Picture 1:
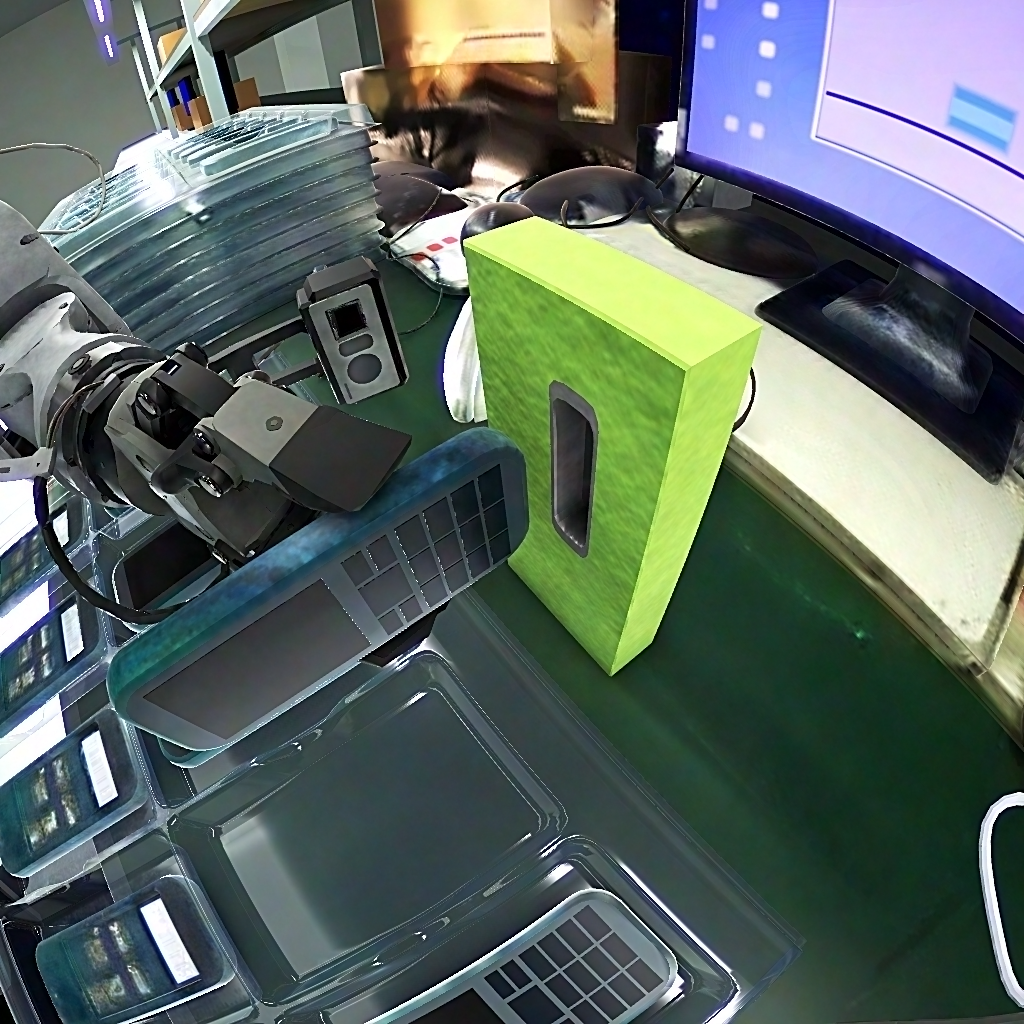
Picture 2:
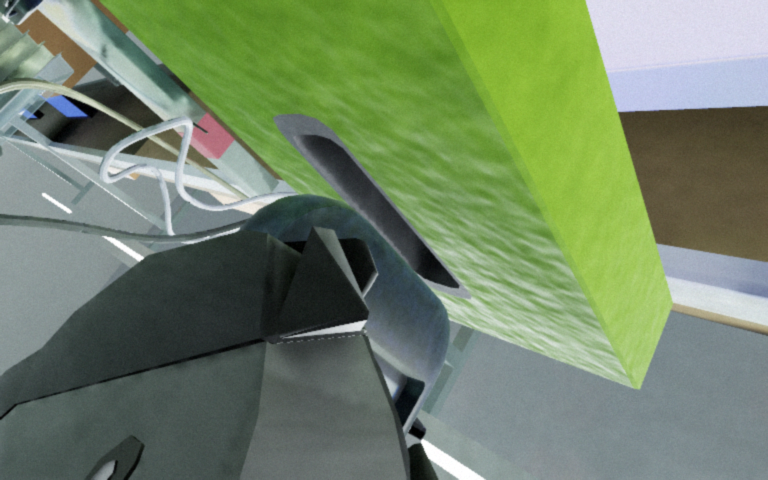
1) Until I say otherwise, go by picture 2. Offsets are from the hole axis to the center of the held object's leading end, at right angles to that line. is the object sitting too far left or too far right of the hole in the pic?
too far right

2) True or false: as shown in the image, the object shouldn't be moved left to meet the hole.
False

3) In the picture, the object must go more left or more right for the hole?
More left

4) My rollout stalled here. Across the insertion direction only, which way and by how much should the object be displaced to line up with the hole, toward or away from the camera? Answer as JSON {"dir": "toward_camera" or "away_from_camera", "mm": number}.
{"dir": "away_from_camera", "mm": 12.6}

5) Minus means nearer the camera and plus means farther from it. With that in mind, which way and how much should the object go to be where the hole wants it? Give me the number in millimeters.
+12.6 mm
